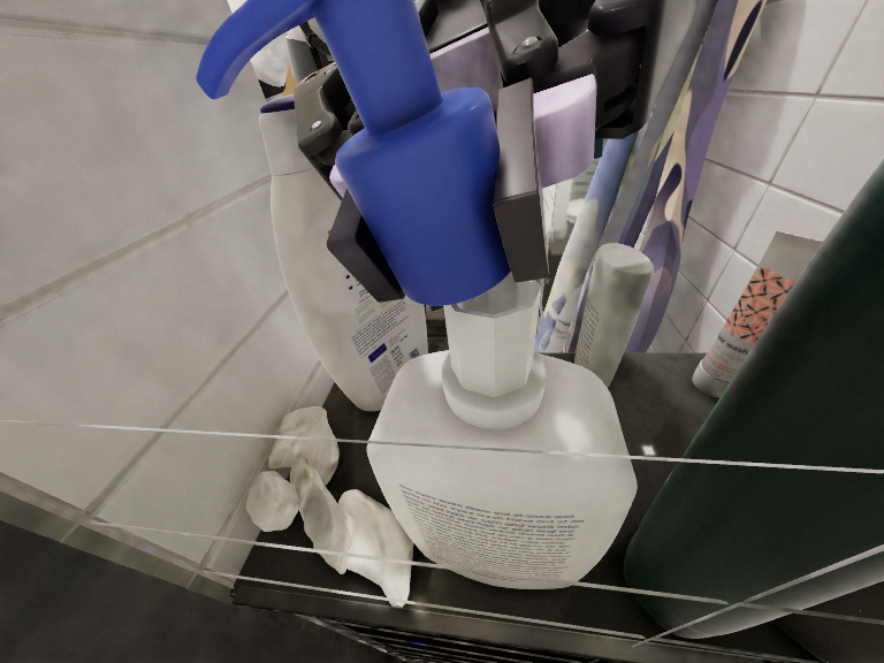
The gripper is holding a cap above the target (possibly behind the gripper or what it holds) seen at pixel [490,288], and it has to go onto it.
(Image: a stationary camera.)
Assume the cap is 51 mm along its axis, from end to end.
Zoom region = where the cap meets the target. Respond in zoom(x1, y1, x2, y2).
zoom(250, 0, 770, 520)
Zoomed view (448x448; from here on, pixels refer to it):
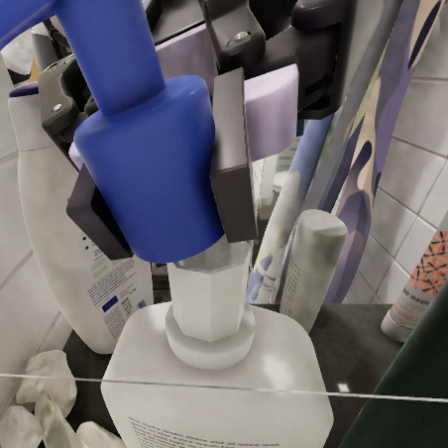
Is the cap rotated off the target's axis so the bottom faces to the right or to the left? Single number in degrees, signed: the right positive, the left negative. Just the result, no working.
+12
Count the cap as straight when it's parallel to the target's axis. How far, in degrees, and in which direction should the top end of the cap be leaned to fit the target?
12° to the right
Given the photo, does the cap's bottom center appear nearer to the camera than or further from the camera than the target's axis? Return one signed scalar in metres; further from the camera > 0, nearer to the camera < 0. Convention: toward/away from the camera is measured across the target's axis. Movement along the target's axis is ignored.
+0.001
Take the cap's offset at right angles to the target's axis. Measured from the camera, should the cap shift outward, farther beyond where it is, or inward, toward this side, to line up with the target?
Inward
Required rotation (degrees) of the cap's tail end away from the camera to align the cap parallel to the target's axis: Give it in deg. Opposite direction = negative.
+7
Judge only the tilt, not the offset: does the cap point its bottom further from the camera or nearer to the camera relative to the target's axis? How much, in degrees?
7° further
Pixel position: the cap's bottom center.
[178, 226]
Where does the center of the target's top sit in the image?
[207, 248]
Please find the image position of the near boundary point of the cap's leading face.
[180, 262]
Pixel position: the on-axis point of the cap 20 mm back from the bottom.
[153, 157]
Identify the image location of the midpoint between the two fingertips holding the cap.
[161, 227]
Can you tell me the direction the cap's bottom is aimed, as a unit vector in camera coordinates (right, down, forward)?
[0.33, 0.65, 0.68]
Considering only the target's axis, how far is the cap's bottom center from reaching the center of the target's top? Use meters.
0.007 m
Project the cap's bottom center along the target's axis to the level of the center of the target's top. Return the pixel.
[180, 248]
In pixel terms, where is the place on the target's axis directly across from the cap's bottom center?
[207, 226]
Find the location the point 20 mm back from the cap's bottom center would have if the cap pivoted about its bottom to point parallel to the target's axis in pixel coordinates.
[172, 150]
